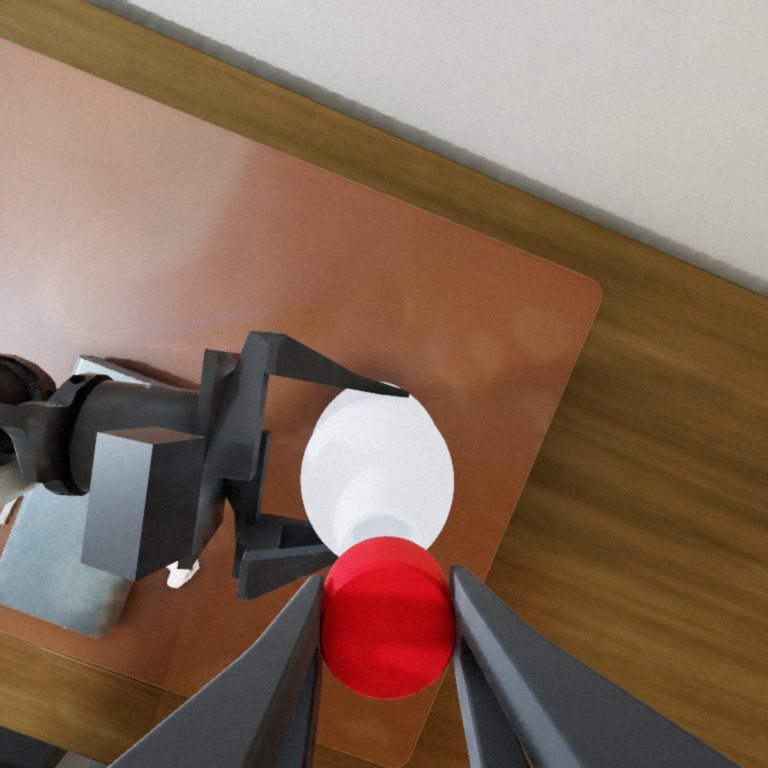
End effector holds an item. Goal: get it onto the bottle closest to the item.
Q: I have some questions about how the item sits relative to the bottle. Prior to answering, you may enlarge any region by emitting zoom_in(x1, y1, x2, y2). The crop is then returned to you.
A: zoom_in(250, 460, 480, 690)
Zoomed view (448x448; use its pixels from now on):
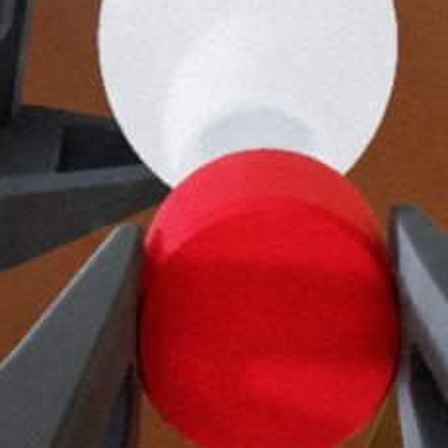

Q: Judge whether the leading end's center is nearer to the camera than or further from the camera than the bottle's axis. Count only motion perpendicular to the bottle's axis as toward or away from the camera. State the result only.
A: further

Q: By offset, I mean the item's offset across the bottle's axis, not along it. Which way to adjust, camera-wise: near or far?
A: Near.

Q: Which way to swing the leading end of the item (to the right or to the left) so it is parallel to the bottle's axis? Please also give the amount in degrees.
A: 0 degrees
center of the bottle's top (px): (258, 179)
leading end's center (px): (264, 267)
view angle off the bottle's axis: 22 degrees
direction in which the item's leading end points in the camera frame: [-0.03, -0.03, 1.00]
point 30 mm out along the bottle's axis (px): (266, 283)
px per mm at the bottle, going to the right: 6.6
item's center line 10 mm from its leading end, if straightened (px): (267, 310)
